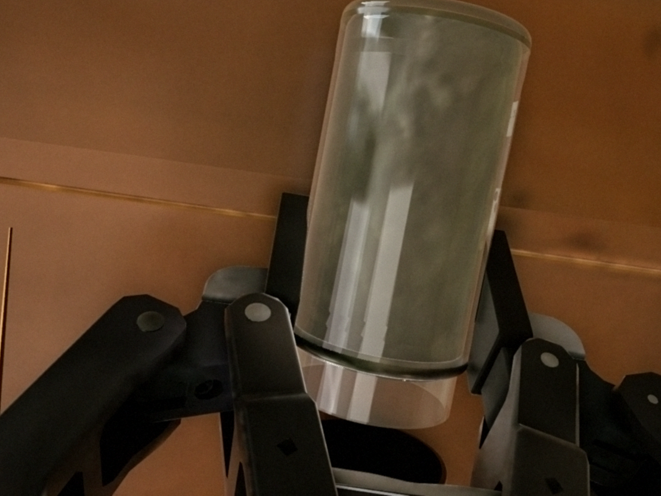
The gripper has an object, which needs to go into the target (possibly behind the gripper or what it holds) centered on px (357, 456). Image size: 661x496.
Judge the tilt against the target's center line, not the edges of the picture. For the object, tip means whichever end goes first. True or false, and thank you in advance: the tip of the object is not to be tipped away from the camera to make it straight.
False

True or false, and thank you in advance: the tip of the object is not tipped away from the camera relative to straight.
True

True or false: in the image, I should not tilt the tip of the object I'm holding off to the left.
True

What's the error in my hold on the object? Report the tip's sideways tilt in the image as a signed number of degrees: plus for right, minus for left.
-4°

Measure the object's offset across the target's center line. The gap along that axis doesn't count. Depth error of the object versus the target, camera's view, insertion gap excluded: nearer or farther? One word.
nearer

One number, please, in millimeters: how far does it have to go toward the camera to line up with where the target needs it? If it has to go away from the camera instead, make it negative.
-7 mm

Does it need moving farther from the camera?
Yes.
